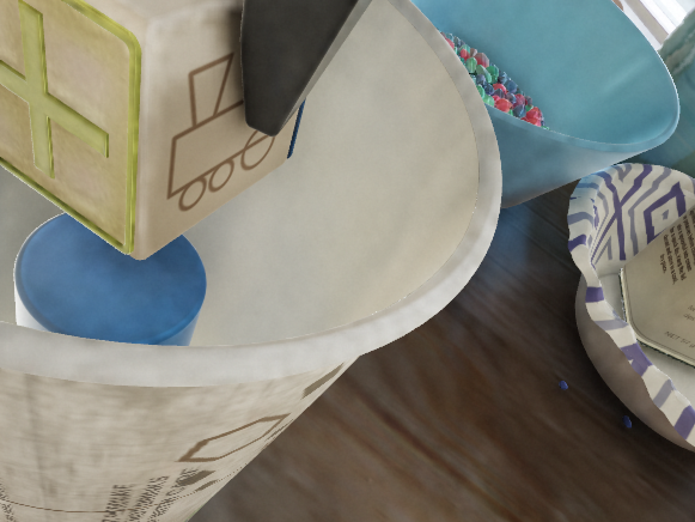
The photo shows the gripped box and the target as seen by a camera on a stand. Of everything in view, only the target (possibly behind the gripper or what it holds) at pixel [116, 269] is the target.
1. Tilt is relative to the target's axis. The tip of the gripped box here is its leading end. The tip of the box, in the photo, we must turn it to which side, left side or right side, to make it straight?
left
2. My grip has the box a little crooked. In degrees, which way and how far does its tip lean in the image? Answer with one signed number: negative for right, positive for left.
-6°
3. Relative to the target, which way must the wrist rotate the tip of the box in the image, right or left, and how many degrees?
Left, 6 degrees
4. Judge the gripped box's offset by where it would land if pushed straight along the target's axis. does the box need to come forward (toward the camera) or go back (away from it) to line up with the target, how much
forward, 1.7 mm
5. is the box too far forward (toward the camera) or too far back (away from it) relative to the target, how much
too far back, 1.7 mm
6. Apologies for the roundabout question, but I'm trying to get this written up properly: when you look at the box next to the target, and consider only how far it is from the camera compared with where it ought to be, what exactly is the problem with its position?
It's too far from the camera
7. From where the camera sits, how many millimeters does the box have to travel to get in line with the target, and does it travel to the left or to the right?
0.9 mm, to the left
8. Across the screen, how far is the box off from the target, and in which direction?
0.9 mm to the right
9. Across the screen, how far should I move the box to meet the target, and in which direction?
0.9 mm to the left
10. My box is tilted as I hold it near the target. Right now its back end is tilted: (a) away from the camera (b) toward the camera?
a
